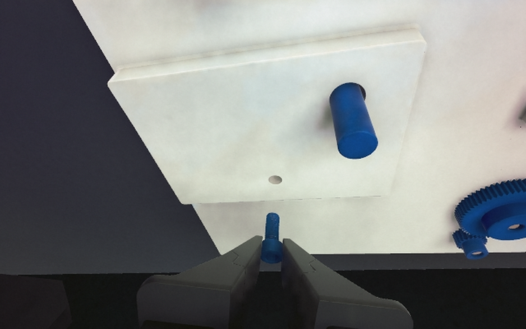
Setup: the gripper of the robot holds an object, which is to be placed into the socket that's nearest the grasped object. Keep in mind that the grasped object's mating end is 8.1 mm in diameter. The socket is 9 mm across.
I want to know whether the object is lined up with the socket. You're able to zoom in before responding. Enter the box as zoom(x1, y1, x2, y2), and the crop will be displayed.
zoom(200, 150, 350, 300)
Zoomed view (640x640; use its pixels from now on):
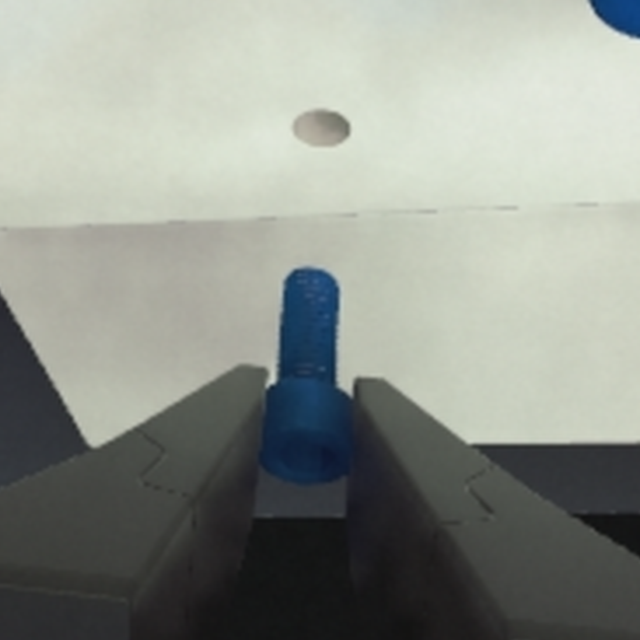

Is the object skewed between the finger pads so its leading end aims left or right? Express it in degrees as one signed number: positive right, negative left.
-2

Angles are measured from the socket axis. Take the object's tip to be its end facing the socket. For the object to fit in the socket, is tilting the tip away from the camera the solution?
No

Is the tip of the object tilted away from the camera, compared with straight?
Yes

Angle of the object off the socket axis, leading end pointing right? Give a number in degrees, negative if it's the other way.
-1

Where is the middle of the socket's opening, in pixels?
(321, 129)

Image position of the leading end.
(312, 285)

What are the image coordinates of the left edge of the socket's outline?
(292, 128)

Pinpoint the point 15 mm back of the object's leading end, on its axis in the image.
(308, 372)

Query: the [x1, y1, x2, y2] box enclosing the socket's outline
[292, 110, 349, 148]

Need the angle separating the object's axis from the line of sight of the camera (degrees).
49

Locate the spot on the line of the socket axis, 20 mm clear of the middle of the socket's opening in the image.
(315, 234)

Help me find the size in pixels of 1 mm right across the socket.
6.4

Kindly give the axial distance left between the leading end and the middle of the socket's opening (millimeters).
28

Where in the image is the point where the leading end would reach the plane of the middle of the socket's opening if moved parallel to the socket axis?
(320, 136)

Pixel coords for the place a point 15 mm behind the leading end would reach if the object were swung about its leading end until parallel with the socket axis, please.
(306, 380)

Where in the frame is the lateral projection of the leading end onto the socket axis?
(312, 278)
